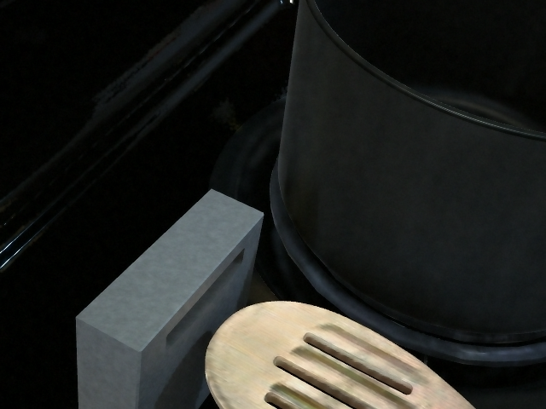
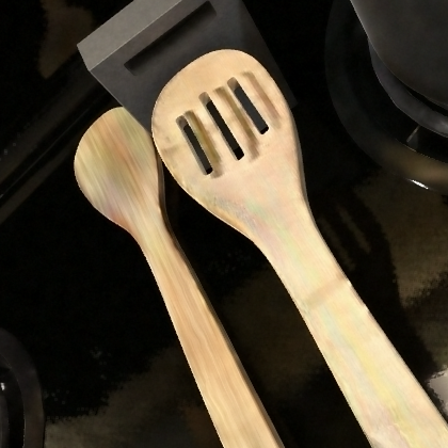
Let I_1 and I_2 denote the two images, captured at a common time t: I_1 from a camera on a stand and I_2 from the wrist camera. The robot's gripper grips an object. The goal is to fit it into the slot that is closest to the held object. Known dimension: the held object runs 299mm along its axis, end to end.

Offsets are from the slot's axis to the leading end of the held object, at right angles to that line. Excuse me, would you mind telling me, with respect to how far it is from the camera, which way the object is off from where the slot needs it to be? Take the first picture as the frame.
Too far from the camera
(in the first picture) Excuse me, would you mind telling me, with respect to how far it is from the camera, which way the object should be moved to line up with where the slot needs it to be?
Nearer the camera
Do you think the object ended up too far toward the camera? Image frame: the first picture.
No
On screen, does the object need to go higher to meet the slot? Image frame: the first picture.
Yes
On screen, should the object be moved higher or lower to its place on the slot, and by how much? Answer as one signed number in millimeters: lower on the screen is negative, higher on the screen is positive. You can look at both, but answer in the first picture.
+8.0 mm
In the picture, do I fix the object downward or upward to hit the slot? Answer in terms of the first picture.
Fix it upward in the picture.
